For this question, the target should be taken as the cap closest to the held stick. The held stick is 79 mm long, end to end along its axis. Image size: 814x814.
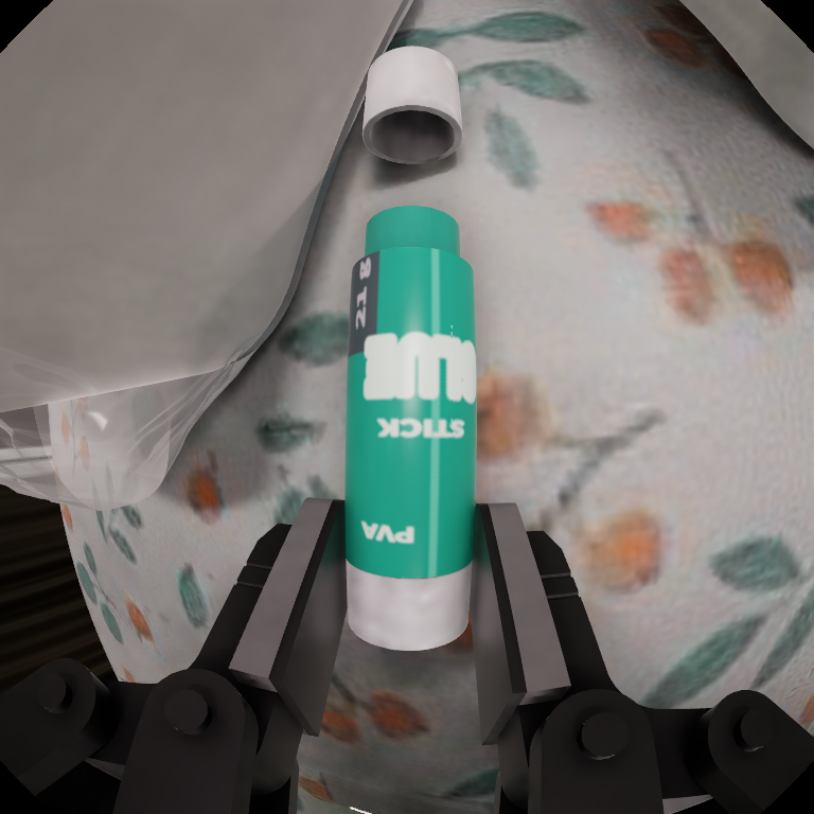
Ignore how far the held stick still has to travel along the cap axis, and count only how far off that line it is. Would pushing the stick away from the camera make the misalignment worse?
No
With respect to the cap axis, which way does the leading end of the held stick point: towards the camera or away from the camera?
away
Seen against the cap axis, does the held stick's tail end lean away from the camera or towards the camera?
towards
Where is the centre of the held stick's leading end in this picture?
(412,230)
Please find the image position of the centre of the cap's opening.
(412,137)
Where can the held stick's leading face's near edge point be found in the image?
(413,204)
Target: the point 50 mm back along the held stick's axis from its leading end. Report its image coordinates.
(409,479)
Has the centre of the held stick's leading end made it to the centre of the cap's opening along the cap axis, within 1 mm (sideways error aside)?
no
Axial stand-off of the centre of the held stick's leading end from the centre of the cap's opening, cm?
2.8 cm
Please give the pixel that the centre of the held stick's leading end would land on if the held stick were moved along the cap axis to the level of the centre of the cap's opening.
(413,129)
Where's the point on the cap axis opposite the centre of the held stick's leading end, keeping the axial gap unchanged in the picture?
(411,236)
